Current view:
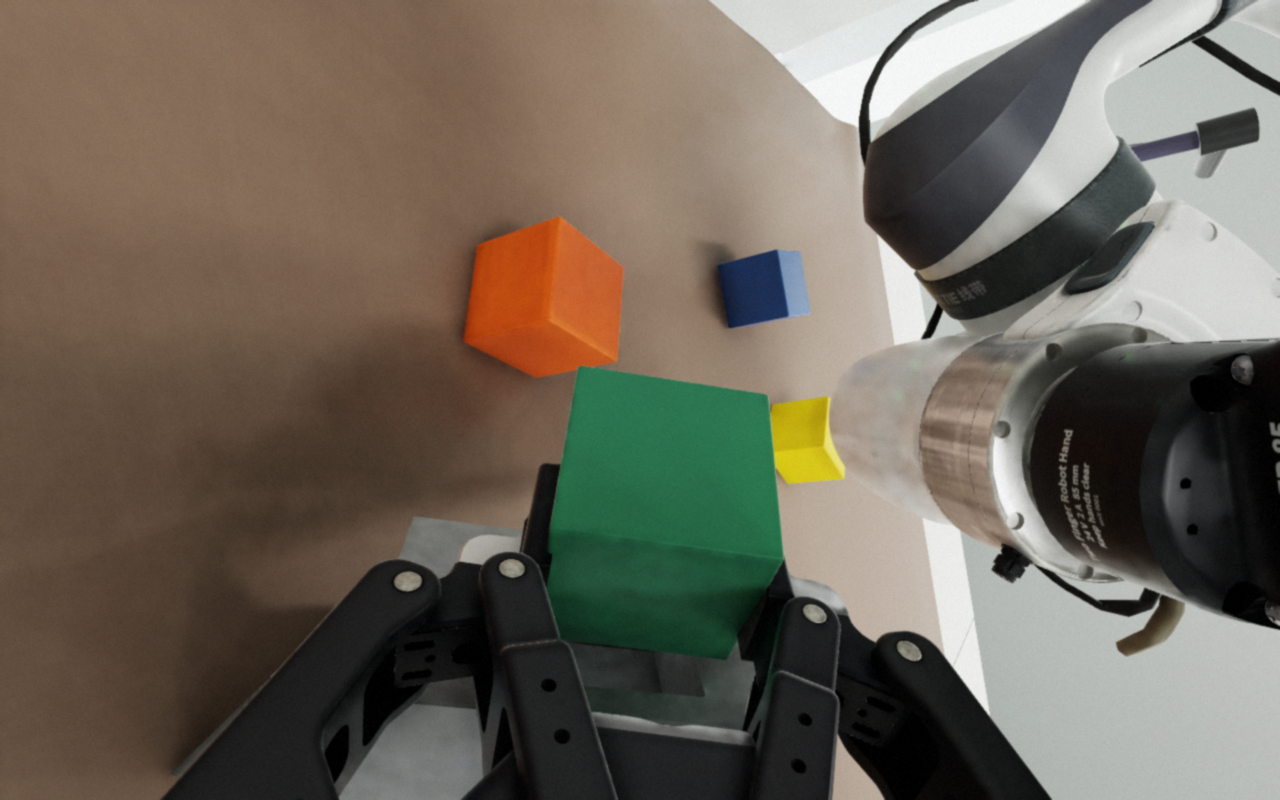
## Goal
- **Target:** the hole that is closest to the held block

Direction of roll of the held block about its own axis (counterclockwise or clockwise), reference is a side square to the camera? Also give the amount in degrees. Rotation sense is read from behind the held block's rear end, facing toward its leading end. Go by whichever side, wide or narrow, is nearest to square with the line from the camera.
11° counterclockwise
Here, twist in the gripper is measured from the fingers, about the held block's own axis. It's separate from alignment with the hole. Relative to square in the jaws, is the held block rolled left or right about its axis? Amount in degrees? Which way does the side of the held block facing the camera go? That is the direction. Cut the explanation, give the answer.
0°
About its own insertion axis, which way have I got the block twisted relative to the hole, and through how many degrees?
Clockwise, through 5 degrees.
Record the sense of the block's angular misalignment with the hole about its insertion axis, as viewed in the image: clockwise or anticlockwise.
clockwise
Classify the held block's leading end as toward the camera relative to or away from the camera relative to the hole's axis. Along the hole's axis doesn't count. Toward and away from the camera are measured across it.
away
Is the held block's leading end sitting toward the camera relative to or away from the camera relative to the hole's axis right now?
away
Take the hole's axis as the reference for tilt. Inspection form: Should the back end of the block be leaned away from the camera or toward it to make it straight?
The back end should be leaned 28° away from the camera.
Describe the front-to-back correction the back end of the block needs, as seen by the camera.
Leaning away from the camera
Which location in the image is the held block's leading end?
(638, 565)
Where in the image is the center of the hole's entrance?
(596, 621)
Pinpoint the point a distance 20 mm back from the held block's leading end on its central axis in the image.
(651, 523)
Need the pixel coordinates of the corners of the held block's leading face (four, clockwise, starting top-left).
(562, 482), (723, 505), (728, 661), (536, 637)
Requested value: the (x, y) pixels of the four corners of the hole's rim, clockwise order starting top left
(507, 559), (672, 580), (705, 697), (495, 677)
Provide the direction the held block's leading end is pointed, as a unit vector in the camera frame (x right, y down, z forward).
[-0.16, 0.69, 0.71]
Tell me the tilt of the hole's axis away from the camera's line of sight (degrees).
55
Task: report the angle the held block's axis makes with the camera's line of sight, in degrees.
32
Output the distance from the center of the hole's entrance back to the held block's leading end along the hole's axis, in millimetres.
15.0
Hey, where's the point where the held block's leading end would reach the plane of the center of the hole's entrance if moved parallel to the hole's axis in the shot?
(627, 611)
